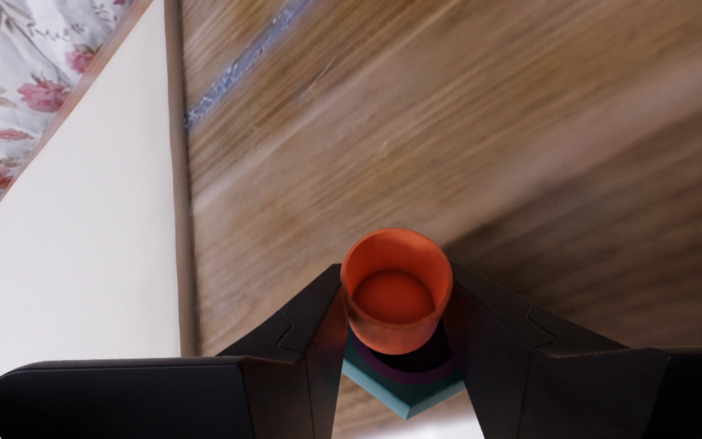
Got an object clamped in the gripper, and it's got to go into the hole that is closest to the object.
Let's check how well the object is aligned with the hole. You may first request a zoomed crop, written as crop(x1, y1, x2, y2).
crop(260, 189, 510, 439)
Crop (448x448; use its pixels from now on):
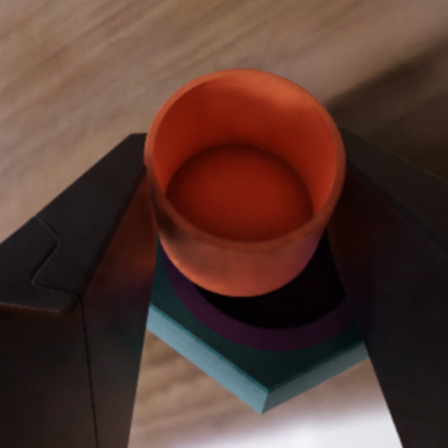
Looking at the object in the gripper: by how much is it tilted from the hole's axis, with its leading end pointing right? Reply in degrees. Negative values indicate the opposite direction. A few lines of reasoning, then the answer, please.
Leading end at [237, 214]
20 mm back along its center line: [242, 166]
If it were straight, that would be at [239, 162]
The difference has a component of 2.8 px right
At about 6.71 px/mm, that's 2.8 / 6.71 = 0.4 mm
Its back end leans asin(0.4 / 20) = 1° that way, so its leading end points left
Answer: -1
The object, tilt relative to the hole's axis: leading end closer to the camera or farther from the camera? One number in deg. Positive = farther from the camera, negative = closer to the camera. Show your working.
Leading end at [237, 214]
20 mm back along its center line: [242, 166]
If it were straight, that would be at [239, 162]
The difference has a component of 3.8 px closer to the camera
At about 6.02 px/mm, that's 3.8 / 6.02 = 0.6 mm
Its back end leans asin(0.6 / 20) = 2° that way, so its leading end points farther from the camera
Answer: +2
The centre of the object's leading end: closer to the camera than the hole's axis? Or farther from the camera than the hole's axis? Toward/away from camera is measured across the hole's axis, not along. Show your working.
Leading end at [237, 214], hole at [269, 232]
Gap along the axis ≈ 1.6 mm
Pushed straight in, it lands at [236, 218]
Its miss has a component of 8.8 px farther from the camera
Scale that way ≈ 5.44 px/mm
Offset = 8.8 / 5.44 = 1.6 mm
Answer: farther
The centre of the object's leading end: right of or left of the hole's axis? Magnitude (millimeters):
5.8 mm left
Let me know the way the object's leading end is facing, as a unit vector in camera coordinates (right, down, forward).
[0.05, 0.56, 0.82]
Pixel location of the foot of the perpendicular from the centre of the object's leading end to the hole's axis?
[269, 228]
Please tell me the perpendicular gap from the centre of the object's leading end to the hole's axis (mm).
6.0
